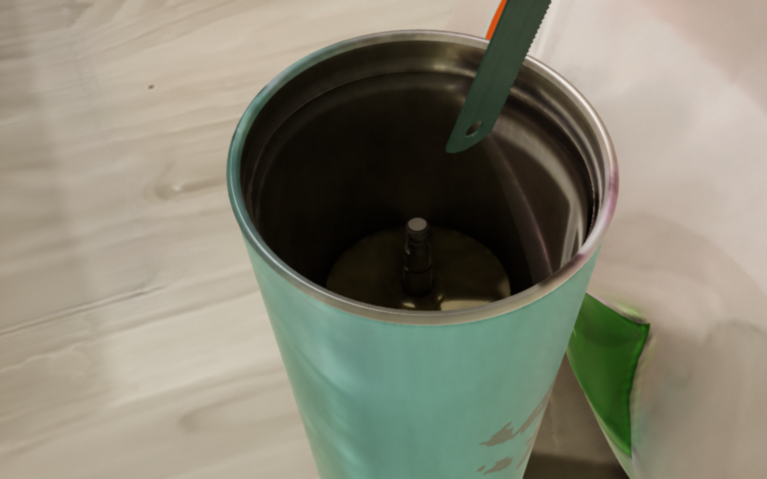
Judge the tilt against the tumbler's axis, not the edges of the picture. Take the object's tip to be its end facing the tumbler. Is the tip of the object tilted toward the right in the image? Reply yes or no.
no
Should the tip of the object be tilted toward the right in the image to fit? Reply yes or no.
yes
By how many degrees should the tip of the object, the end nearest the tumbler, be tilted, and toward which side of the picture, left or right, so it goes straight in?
12° to the right
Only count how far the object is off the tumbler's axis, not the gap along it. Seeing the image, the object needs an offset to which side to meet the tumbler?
The left
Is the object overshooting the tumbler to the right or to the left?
right
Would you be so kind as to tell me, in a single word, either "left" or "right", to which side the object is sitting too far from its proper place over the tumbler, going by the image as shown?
right
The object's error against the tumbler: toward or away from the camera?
Toward
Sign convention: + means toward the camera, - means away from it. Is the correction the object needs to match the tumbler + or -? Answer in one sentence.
The correction is -.
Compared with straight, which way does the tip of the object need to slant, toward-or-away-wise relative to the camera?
Toward the camera
